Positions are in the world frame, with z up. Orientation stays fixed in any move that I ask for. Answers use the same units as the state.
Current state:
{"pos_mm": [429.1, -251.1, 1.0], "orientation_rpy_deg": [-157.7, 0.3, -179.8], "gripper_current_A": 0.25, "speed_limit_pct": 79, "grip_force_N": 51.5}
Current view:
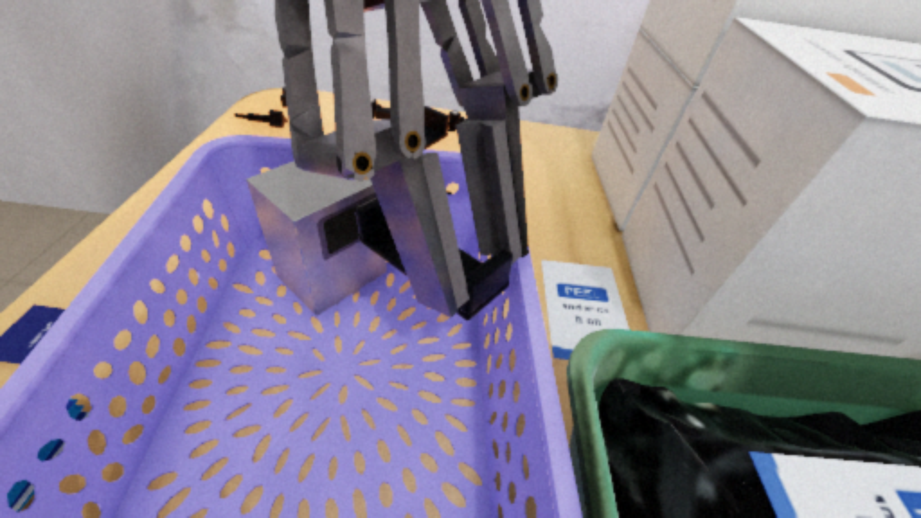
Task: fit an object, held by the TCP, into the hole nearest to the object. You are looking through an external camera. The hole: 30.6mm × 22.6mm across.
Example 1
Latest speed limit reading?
79%
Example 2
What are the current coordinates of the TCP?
[429.1, -251.1, 1.0]
